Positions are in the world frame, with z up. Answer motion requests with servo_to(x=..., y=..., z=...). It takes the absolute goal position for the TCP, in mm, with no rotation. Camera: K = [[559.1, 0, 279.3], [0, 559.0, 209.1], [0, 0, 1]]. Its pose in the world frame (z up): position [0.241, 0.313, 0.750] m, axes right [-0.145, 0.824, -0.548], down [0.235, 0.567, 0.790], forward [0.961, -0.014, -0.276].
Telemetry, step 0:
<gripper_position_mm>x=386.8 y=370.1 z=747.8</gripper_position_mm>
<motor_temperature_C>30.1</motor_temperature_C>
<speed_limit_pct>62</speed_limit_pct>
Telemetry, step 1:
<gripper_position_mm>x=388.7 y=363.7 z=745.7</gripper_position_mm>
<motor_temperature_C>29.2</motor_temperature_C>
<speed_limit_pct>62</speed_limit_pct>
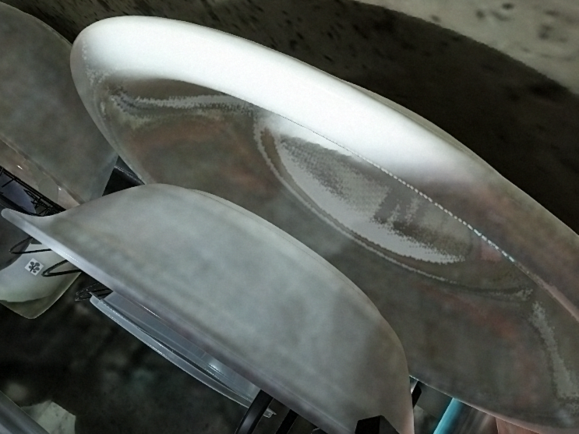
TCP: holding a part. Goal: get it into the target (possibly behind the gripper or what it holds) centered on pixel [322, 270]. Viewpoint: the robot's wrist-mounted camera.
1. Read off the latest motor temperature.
29.2 C
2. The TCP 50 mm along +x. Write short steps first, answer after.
Now at x=388.7 y=363.7 z=745.7
Move by x=50.0 y=0.0 z=0.0
x: 388.7 + 50.0 = 438.7
y: 363.7 + 0.0 = 363.7
z: 745.7 + 0.0 = 745.7
Answer: servo_to(x=438.7, y=363.7, z=745.7)
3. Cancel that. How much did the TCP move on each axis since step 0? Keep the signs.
x=1.9 y=-6.4 z=-2.1
